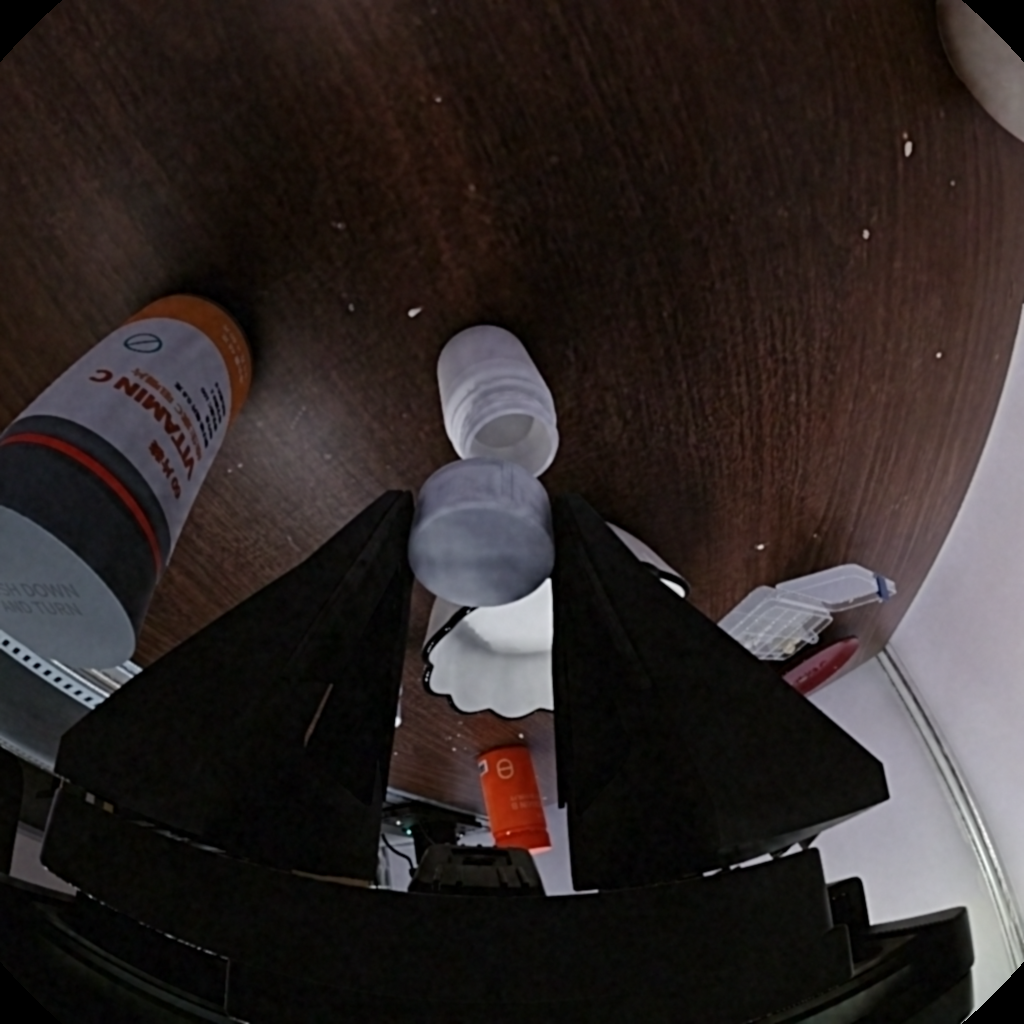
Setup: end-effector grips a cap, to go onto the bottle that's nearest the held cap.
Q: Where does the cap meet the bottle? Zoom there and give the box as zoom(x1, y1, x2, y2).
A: zoom(330, 330, 610, 610)
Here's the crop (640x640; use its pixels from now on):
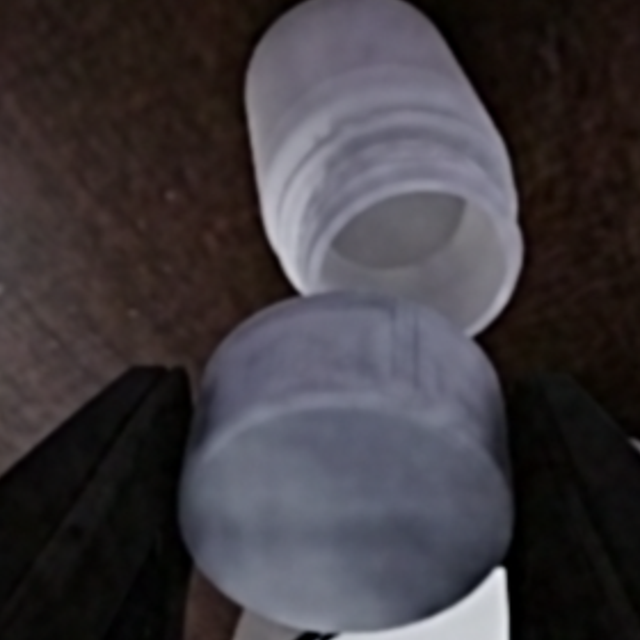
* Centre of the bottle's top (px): [415, 274]
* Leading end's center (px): [350, 419]
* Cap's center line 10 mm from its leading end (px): [346, 490]
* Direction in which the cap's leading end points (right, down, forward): [-0.01, -0.62, 0.78]
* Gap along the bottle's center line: 24 mm
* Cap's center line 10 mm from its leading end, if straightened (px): [367, 494]
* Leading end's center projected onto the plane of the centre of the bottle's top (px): [318, 277]
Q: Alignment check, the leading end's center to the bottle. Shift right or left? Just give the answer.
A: Right
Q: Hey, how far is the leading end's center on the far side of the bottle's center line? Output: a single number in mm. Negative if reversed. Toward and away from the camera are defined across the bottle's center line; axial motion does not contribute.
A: -3
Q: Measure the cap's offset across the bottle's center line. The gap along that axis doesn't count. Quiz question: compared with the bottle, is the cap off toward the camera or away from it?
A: Toward it
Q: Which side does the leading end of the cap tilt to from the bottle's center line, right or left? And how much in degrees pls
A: Right, 9.4°
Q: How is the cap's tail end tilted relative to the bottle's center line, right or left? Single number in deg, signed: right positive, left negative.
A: -9.4
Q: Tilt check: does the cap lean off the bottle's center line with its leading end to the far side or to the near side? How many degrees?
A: Far side, 5.8°
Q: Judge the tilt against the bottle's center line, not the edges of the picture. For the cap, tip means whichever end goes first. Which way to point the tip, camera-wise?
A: Toward the camera.
